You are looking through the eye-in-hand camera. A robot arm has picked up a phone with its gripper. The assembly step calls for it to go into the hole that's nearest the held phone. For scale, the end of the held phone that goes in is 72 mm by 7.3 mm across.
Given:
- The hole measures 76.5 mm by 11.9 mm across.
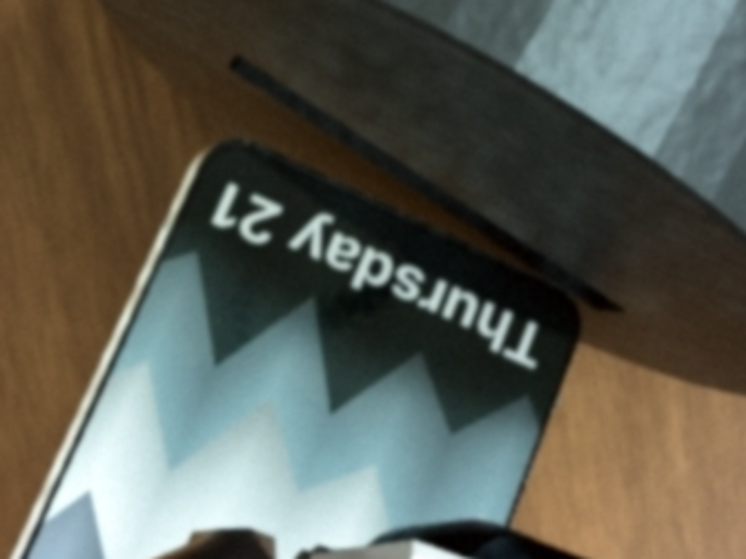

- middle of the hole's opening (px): (426, 189)
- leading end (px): (407, 214)
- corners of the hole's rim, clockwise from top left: (236, 53), (629, 312), (597, 310), (226, 67)
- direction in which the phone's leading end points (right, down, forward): [0.39, -0.90, 0.19]
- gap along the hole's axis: 4.7 mm
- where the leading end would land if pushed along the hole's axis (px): (421, 190)
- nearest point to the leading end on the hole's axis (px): (412, 213)

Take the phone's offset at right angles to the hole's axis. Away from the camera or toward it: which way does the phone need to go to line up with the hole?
toward

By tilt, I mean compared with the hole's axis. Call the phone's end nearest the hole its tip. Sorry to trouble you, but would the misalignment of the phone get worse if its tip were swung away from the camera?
No

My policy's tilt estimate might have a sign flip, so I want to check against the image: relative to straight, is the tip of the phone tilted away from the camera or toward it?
The tip is tilted toward the camera.

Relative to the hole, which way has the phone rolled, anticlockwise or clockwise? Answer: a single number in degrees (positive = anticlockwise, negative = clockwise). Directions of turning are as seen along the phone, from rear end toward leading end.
-2

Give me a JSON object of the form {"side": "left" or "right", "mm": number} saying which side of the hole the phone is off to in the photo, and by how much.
{"side": "left", "mm": 0.6}

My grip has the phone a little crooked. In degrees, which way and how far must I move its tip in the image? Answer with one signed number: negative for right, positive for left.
-8°

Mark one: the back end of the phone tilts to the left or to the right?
right
